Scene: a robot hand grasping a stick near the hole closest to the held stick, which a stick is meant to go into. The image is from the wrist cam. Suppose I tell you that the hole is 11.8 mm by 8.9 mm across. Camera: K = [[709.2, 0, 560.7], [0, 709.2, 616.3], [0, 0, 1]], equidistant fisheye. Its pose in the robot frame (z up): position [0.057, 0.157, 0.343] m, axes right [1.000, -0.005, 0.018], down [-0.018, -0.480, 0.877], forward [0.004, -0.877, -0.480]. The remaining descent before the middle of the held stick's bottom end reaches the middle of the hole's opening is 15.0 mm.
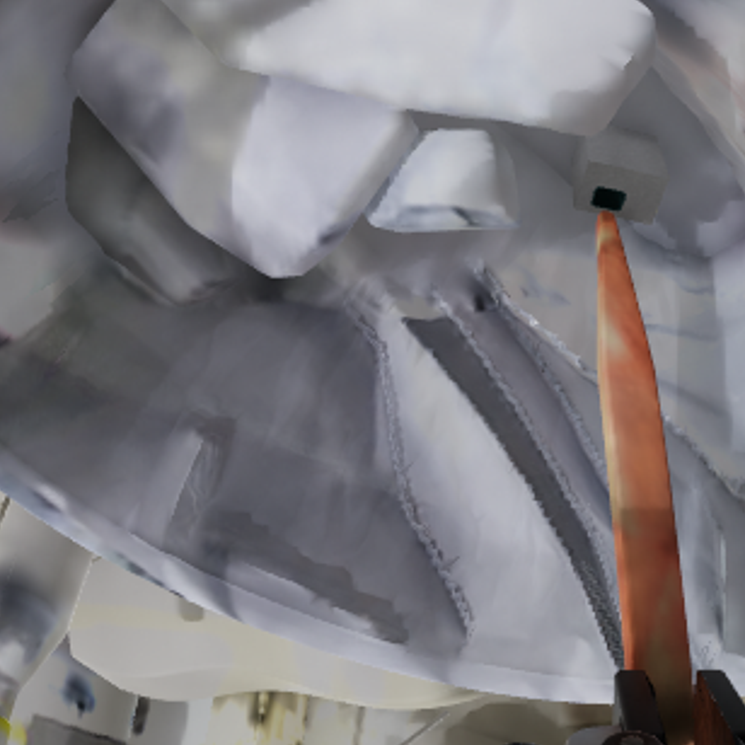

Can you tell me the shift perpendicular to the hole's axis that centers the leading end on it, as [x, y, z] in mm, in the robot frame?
[2.4, 0.2, 0.0]
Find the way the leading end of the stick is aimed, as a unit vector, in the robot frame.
[-0.02, 0.12, -0.99]
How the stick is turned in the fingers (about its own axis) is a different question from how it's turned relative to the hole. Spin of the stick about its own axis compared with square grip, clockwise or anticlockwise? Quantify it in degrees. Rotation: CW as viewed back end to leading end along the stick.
Hard to tell from this view: probably between 21° clockwise and 8° anticlockwise. A closer look or another angle would help.
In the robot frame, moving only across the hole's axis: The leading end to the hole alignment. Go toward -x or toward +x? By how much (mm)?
+x, 2.4 mm
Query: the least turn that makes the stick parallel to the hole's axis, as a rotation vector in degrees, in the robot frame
[-7, -1, 0]
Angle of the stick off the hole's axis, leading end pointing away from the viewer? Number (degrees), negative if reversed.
-7
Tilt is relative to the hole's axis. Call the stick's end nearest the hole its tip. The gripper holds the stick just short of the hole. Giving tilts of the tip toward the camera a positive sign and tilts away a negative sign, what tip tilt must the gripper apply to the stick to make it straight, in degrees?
-7°
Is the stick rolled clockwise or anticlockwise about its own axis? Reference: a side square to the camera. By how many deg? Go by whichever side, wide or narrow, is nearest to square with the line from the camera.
Can't tell exactly from this view: somewhere between 35° clockwise and 7° clockwise. A closer look or another angle would help.
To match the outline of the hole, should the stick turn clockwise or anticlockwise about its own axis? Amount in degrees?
Unclear from this view: somewhere between 12° clockwise and 17° anticlockwise. A closer look or another angle would help.
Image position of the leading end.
[605, 216]
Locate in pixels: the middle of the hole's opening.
[608, 199]
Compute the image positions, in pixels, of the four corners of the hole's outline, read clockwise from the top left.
[597, 186], [625, 193], [619, 210], [591, 205]
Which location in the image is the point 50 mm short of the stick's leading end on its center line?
[616, 299]
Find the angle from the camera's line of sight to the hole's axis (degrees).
28°
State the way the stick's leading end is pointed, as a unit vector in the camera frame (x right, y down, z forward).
[-0.04, -0.93, 0.37]
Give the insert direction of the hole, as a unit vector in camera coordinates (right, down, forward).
[-0.02, -0.88, 0.48]
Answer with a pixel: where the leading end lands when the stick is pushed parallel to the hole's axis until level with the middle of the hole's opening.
[602, 199]
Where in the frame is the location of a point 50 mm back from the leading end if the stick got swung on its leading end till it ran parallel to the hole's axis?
[614, 285]
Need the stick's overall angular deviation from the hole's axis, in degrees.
7°
